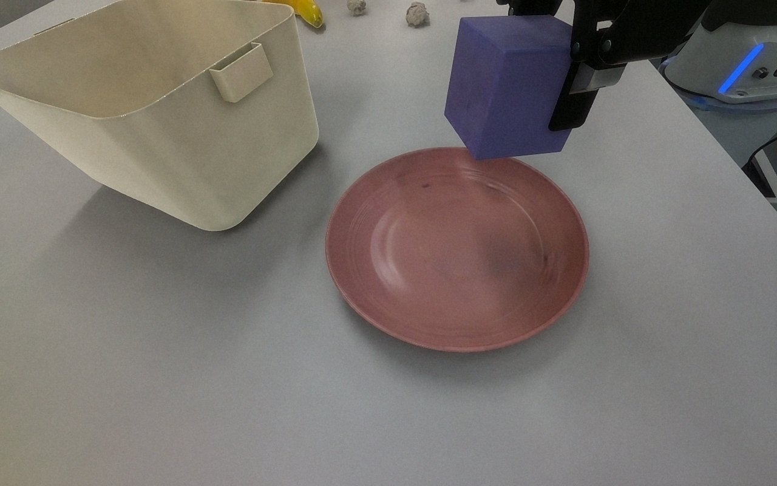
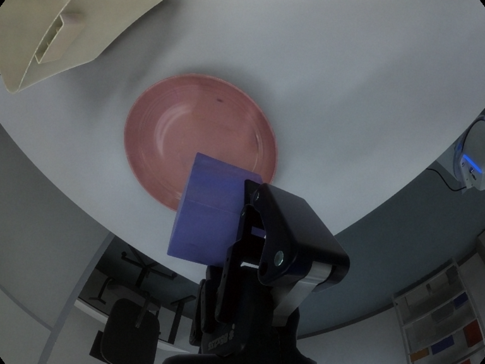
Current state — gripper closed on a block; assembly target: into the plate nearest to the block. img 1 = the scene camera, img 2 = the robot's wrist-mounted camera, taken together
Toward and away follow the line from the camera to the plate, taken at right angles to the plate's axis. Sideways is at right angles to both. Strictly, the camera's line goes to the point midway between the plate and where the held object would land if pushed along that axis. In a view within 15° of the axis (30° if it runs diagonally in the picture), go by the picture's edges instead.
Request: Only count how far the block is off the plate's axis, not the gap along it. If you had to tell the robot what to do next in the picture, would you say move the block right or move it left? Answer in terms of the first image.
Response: I'd say move it left.
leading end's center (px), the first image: (498, 132)
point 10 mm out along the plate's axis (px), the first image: (450, 216)
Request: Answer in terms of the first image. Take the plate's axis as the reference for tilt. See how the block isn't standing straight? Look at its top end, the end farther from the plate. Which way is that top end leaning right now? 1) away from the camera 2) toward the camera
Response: 1
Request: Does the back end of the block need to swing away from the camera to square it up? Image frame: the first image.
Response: No
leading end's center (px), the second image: (217, 190)
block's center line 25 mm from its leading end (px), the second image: (216, 208)
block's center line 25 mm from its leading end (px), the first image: (509, 95)
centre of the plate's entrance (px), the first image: (449, 225)
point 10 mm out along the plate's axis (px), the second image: (190, 162)
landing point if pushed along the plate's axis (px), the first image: (485, 197)
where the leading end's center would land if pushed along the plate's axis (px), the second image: (228, 158)
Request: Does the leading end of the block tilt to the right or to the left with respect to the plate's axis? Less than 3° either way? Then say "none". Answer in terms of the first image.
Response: left
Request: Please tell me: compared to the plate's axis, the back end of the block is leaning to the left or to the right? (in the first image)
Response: right
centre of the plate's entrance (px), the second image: (193, 158)
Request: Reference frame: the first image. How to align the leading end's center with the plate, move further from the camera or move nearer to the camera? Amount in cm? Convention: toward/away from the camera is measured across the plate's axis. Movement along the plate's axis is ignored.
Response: 3.43 cm nearer
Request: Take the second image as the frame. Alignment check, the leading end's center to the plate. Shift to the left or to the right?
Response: left
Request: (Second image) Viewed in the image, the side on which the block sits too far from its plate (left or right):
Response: Right
